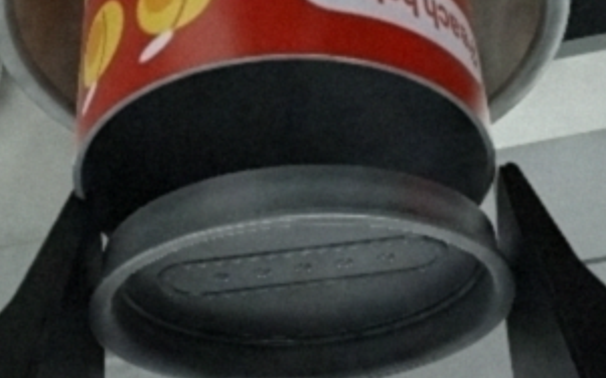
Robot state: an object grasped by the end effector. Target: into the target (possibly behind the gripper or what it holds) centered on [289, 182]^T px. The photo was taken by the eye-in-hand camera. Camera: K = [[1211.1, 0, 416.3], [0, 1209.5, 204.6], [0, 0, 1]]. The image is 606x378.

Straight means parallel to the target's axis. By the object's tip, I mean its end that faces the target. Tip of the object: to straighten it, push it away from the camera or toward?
Away
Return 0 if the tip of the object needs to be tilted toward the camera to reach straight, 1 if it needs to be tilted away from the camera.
1
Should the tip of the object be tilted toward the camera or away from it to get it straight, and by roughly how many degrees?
Away from the camera, 4°
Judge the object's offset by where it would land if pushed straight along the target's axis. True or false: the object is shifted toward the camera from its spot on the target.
False
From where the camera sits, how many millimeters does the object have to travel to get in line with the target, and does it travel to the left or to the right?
1 mm, to the left
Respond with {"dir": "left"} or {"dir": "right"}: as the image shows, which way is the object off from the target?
{"dir": "right"}
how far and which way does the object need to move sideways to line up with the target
1 mm left
